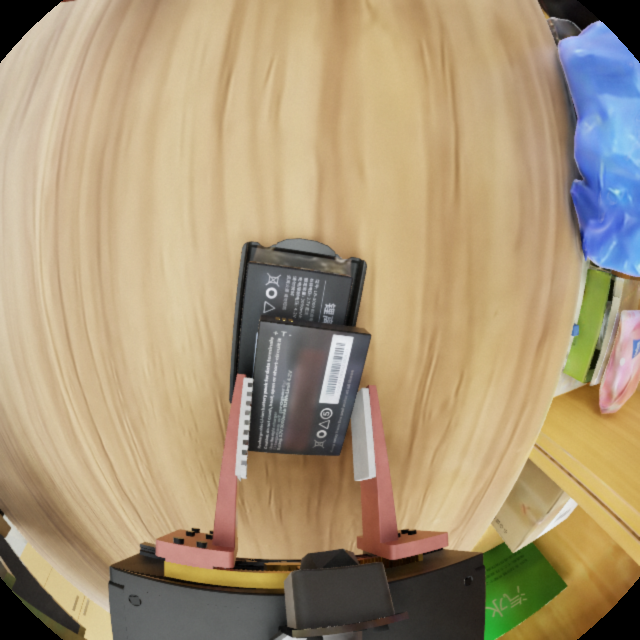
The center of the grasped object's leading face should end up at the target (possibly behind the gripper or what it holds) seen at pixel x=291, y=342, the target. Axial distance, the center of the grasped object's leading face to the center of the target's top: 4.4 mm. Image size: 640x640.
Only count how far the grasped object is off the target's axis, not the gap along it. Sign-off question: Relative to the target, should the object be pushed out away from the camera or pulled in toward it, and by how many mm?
In toward the camera, 23 mm
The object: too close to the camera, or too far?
Too far
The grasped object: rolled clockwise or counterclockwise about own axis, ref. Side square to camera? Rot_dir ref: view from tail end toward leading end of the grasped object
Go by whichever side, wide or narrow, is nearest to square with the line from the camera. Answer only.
Clockwise
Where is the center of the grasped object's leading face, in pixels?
(302, 388)
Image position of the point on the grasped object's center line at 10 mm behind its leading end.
(304, 399)
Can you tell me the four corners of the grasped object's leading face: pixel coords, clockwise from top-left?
(260, 313), (365, 327), (336, 444), (248, 438)
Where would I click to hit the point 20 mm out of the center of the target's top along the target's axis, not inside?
(294, 358)
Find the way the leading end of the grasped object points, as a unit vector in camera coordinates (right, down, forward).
[-0.16, -0.26, 0.95]
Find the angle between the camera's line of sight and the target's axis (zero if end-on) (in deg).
20
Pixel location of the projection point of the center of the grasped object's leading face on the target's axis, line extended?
(291, 345)
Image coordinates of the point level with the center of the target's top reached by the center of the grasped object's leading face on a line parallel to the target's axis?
(301, 384)
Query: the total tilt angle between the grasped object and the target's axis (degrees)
0
